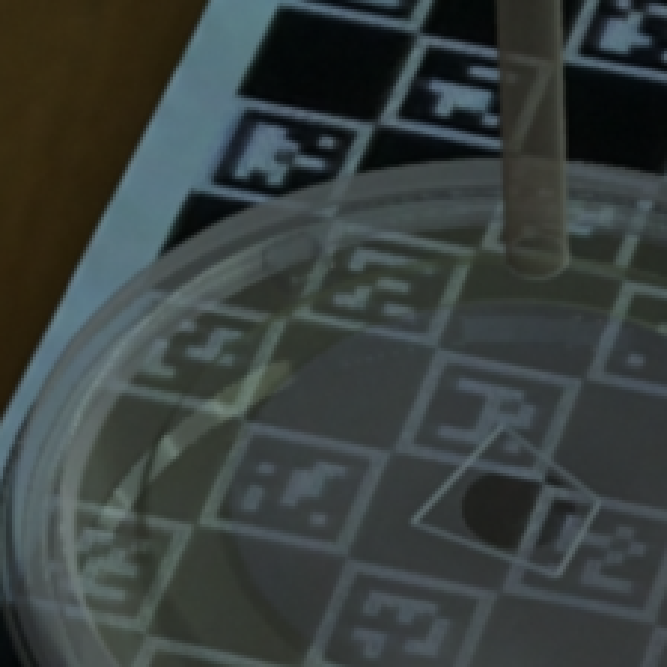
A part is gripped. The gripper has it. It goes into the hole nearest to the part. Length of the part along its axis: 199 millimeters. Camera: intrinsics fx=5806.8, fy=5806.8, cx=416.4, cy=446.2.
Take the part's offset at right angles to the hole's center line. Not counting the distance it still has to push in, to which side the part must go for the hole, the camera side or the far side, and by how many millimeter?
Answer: To the camera side, 0.7 mm.
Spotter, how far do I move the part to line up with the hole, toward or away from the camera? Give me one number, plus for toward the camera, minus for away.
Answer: +0.7 mm
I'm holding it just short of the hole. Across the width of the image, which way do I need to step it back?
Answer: To the left.
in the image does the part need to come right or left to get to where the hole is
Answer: left
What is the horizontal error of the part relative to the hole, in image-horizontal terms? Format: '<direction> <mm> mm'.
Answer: right 1.8 mm
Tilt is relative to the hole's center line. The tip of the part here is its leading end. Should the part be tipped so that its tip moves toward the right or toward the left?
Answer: Its tip should move toward the left.
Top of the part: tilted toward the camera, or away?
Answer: Toward
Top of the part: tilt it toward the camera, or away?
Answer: Away
